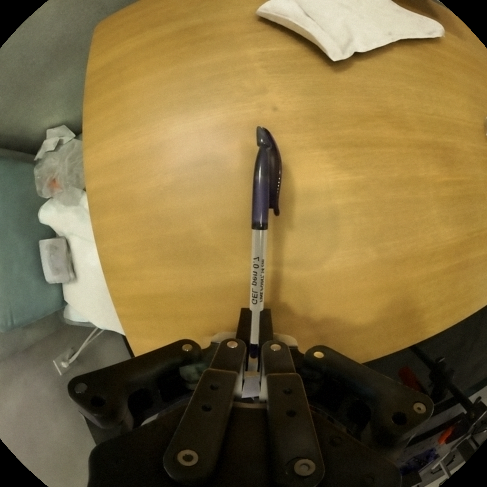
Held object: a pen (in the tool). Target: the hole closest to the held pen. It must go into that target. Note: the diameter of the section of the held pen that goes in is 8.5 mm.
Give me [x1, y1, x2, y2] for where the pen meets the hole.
[200, 310, 300, 410]
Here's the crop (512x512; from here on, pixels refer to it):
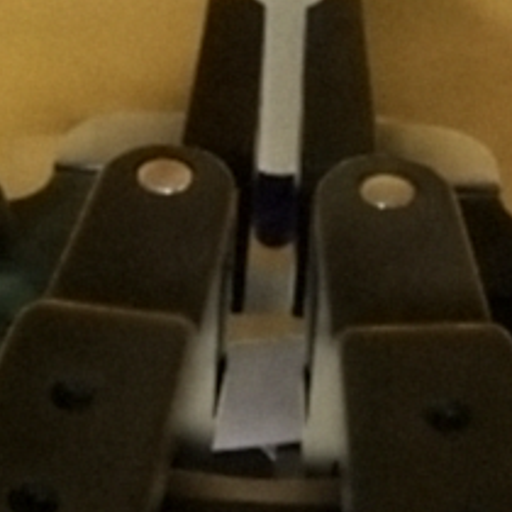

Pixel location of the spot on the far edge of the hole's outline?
(258, 263)

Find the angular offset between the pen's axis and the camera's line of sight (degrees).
50°

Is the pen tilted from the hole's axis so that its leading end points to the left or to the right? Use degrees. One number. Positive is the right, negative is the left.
1

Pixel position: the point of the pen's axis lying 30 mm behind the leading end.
(286, 57)

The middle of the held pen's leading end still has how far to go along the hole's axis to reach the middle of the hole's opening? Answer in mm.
3.6 mm

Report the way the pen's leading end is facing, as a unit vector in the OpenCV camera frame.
[-0.03, 0.98, 0.17]

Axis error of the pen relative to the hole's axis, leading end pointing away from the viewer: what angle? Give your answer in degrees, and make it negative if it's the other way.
0

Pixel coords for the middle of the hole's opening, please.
(256, 289)

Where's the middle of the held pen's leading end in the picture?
(274, 242)

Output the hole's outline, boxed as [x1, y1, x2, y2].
[216, 263, 296, 315]

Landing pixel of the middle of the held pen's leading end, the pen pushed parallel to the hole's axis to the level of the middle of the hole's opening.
(272, 261)

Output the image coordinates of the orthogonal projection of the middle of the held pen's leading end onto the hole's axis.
(258, 269)

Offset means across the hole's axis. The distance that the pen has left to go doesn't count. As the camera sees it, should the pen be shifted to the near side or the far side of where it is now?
the near side

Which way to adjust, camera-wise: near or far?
Near.
